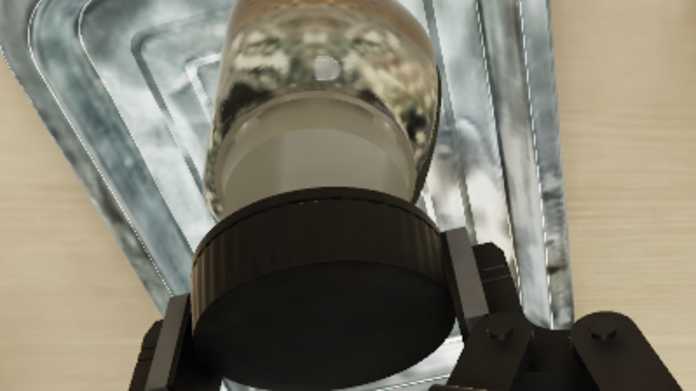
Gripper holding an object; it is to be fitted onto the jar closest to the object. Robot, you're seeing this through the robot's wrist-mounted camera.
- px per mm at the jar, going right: 3.4

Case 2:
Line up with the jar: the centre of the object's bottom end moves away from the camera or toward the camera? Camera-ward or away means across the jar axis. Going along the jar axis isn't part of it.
away

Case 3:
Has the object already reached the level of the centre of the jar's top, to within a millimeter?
no
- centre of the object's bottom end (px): (319, 268)
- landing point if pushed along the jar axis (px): (315, 174)
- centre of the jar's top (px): (316, 208)

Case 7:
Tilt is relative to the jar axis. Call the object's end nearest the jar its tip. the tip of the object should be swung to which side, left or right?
right

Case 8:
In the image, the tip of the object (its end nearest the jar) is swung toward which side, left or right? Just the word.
left

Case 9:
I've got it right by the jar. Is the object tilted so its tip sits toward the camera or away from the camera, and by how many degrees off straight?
Tip toward the camera, 14°

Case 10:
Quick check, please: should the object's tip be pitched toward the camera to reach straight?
No
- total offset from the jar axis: 12.4 mm
